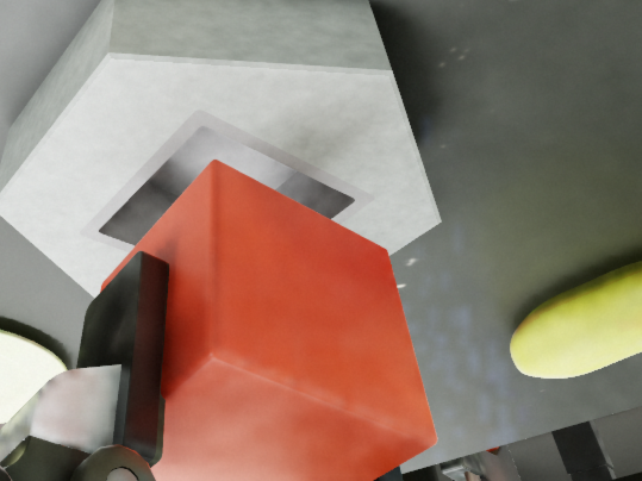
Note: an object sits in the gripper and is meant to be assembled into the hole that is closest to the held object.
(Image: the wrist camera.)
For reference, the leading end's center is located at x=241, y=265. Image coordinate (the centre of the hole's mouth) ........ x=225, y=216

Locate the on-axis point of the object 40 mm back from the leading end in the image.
x=248, y=438
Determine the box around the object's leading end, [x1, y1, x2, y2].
[100, 154, 389, 350]
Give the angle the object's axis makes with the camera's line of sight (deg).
49 deg
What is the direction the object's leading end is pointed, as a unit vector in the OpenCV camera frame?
[-0.01, -0.62, 0.79]
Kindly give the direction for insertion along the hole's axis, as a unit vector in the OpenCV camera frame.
[-0.05, -0.72, 0.69]
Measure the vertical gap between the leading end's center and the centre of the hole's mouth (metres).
0.0229 m
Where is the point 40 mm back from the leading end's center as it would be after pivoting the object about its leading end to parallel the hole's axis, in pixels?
x=255, y=452
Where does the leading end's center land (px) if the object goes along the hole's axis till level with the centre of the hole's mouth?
x=236, y=187
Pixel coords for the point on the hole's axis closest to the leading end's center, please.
x=229, y=293
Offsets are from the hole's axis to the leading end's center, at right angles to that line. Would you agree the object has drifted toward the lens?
Yes
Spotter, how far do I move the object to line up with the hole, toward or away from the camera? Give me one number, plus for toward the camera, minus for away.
-11.5 mm
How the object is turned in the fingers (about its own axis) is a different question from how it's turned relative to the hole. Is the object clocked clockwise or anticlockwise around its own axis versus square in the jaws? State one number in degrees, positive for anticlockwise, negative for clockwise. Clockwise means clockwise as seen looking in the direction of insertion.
1
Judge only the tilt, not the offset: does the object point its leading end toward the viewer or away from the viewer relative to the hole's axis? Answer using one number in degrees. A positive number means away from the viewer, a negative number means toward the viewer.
8
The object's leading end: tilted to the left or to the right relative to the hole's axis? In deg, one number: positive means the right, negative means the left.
2
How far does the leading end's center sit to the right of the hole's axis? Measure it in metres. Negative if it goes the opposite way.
0.0032
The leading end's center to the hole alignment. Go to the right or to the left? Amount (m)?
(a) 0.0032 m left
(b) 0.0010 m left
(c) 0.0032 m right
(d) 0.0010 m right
a
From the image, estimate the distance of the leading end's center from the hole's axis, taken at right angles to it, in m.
0.0119 m
